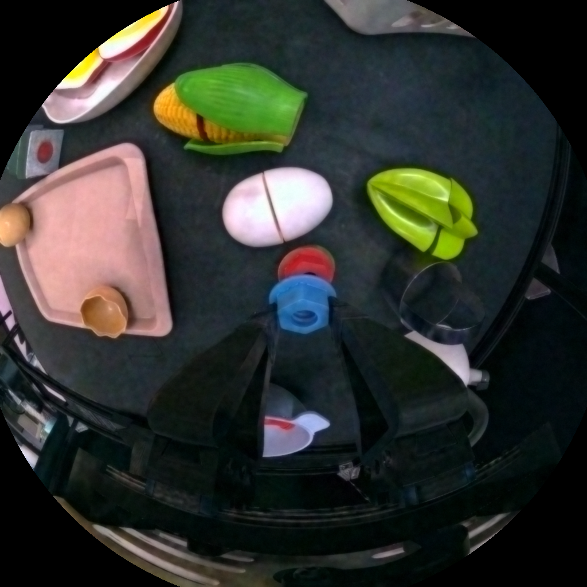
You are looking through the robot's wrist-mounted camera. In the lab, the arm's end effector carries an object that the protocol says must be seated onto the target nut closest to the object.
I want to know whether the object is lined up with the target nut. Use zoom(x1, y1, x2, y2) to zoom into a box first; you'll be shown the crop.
zoom(240, 230, 350, 340)
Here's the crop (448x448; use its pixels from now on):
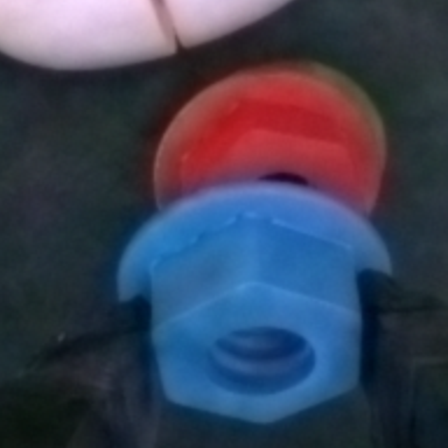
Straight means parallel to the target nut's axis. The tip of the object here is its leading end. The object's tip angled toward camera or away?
toward
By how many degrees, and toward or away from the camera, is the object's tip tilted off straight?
14 degrees, toward the camera.
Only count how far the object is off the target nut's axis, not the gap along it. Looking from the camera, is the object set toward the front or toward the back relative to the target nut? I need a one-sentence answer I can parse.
It is set toward the back.
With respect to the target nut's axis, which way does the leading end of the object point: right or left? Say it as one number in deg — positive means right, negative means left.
6
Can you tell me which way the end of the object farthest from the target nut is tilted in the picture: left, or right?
Left
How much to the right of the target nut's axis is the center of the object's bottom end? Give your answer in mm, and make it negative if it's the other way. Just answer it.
-5
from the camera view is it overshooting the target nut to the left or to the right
to the left
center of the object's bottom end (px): [254, 280]
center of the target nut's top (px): [280, 216]
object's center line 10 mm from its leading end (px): [258, 341]
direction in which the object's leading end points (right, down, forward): [-0.02, -0.72, 0.70]
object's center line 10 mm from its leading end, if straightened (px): [263, 325]
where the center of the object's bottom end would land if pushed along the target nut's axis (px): [244, 232]
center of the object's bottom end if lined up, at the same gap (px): [293, 263]
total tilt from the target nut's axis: 15 deg
